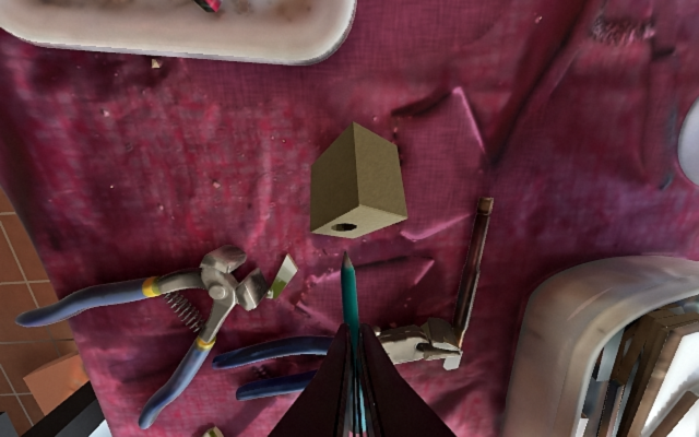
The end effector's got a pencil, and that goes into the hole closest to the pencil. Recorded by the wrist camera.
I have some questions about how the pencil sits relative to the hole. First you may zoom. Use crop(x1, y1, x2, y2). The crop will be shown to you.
crop(300, 220, 420, 340)
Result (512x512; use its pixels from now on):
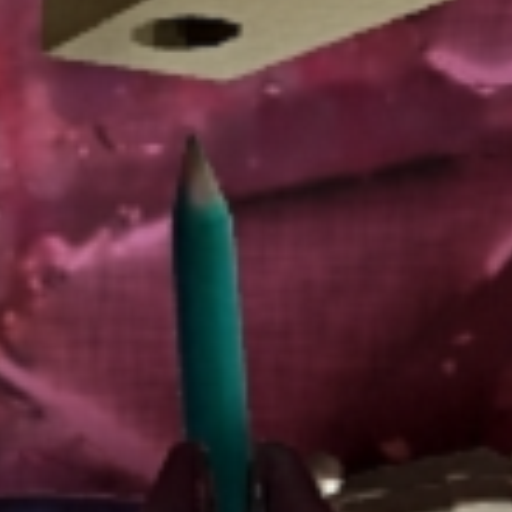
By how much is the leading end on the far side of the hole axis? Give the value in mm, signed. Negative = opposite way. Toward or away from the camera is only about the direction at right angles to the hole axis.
7.5
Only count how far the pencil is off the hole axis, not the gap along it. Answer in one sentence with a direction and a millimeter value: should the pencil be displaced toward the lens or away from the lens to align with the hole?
It should be displaced 7.5 mm toward the lens.
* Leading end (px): x=192, y=135
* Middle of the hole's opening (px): x=185, y=33
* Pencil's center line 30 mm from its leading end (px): x=212, y=430
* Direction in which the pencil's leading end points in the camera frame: [-0.07, -0.95, 0.29]
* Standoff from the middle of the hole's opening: 9.6 mm
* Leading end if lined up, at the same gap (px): x=189, y=122
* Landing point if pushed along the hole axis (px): x=188, y=53
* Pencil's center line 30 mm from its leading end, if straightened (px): x=205, y=433
